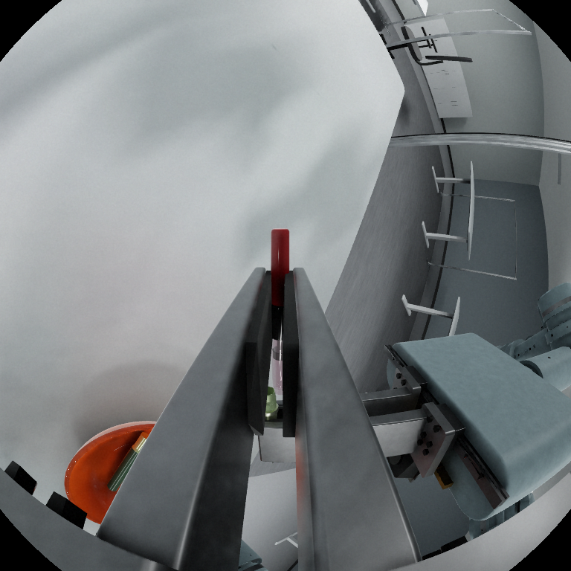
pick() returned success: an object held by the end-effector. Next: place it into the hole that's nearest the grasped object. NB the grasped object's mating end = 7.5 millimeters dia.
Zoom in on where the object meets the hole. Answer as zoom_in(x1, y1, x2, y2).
zoom_in(230, 290, 360, 420)
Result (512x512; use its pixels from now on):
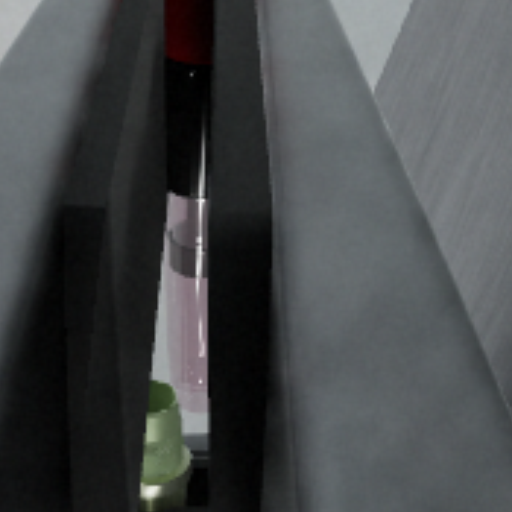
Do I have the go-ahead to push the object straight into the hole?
Not yet. Tilt the object's back end 5° further from the camera, pivoting on its leading end. Shift the object 6.5 mm to the left and 8.2 mm further from the camera. Then slide it straight in.
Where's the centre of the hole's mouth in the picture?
(146,396)
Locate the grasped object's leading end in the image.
(200,398)
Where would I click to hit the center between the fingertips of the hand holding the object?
(196,57)
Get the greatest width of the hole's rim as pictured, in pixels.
57 px
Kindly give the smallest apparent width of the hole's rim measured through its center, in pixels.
33 px
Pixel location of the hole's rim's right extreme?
(175,396)
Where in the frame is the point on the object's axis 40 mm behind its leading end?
(198,85)
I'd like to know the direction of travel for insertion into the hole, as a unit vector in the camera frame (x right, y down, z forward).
[-0.01, 0.98, 0.22]
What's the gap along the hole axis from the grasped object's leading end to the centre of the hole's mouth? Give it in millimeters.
5.8 mm
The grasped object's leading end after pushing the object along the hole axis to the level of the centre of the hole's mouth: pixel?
(200,435)
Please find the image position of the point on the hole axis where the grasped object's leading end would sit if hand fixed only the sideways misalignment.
(145,360)
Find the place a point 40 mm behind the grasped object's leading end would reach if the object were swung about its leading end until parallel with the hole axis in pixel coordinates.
(200,72)
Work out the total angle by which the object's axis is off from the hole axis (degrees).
5°
